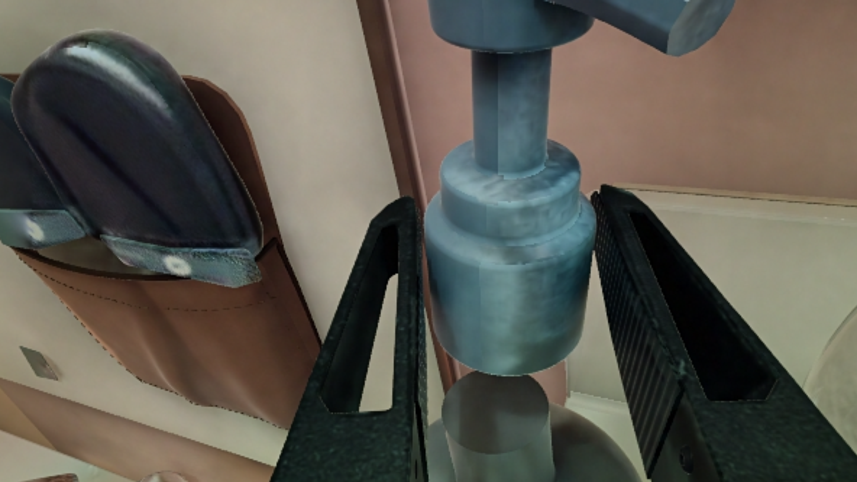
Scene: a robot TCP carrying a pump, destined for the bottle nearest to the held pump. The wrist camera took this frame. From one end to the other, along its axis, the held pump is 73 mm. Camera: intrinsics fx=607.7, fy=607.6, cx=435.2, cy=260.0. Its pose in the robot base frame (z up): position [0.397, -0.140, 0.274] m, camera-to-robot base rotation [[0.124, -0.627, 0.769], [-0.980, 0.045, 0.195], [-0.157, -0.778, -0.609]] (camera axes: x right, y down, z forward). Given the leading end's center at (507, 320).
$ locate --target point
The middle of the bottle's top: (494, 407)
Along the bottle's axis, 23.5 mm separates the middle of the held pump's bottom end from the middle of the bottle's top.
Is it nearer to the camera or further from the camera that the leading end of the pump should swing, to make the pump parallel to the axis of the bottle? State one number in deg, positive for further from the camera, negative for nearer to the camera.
-1
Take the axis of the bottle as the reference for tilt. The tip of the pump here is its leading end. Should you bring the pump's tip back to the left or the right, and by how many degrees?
The right, 5°
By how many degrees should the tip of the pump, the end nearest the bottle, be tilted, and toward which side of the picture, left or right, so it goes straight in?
5° to the right
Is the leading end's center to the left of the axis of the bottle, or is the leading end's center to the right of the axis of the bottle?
Right
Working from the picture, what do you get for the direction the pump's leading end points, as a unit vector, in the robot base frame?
[0.00, 0.10, -1.00]
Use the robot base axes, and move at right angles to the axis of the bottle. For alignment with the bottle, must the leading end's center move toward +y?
Yes
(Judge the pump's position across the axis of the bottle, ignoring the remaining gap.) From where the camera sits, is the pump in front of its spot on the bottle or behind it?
behind
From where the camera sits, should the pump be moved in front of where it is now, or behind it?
in front
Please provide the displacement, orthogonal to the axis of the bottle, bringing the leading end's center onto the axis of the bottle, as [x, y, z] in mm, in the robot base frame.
[-3.1, 4.7, 0.0]
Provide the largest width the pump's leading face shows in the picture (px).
150
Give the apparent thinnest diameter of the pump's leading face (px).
105
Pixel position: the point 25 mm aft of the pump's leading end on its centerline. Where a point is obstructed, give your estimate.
(508, 216)
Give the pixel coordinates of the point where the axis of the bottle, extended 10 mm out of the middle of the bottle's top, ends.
(489, 377)
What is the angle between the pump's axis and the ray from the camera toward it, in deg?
46
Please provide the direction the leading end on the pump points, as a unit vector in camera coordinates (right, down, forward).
[0.06, 0.78, 0.62]
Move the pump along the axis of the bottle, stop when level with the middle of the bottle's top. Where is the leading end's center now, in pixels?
(516, 396)
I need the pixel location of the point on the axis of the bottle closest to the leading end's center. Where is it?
(482, 332)
